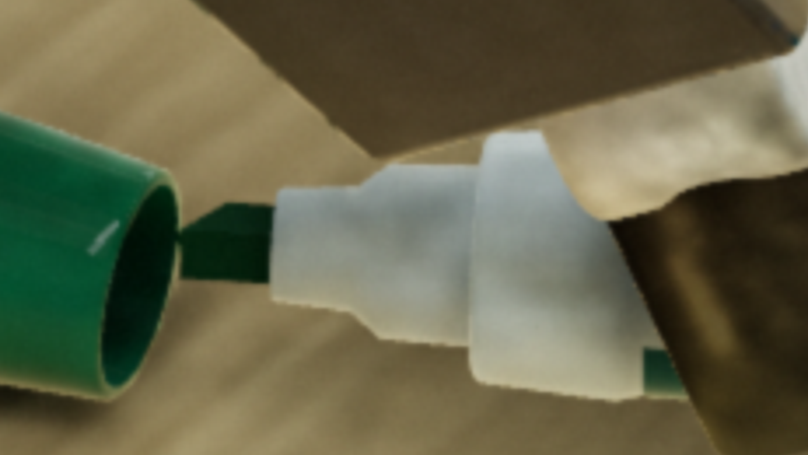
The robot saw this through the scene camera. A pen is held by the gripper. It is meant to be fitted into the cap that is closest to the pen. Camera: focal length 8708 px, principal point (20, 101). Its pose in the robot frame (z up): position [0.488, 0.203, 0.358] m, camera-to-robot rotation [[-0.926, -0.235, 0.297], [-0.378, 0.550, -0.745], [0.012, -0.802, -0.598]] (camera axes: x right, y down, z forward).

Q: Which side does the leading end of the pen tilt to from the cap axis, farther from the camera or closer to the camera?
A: Closer

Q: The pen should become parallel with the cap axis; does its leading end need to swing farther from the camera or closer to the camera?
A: Farther

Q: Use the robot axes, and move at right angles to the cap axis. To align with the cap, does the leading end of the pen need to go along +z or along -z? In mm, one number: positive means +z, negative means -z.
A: -7.6

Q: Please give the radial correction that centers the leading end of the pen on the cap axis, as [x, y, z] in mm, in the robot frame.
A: [0.0, -4.0, -7.6]

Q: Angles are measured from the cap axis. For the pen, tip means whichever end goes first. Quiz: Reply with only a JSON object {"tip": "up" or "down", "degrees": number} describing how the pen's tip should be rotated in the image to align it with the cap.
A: {"tip": "up", "degrees": 11}

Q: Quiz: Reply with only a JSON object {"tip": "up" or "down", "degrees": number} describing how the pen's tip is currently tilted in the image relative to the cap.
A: {"tip": "down", "degrees": 11}

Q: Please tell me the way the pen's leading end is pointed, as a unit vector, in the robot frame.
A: [0.97, 0.25, -0.04]

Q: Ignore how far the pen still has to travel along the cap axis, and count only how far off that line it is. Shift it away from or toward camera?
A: Away

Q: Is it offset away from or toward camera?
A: Toward

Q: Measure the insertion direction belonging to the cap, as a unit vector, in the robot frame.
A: [1.00, 0.00, 0.00]
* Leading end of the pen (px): (181, 245)
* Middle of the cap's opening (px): (139, 286)
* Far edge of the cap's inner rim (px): (167, 292)
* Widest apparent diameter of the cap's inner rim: 208 px
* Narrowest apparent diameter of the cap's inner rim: 57 px
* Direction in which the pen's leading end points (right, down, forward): [-0.99, -0.06, 0.12]
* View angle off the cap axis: 74°
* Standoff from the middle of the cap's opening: 4.3 mm
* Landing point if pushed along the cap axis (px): (119, 228)
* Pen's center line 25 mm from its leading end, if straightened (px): (549, 340)
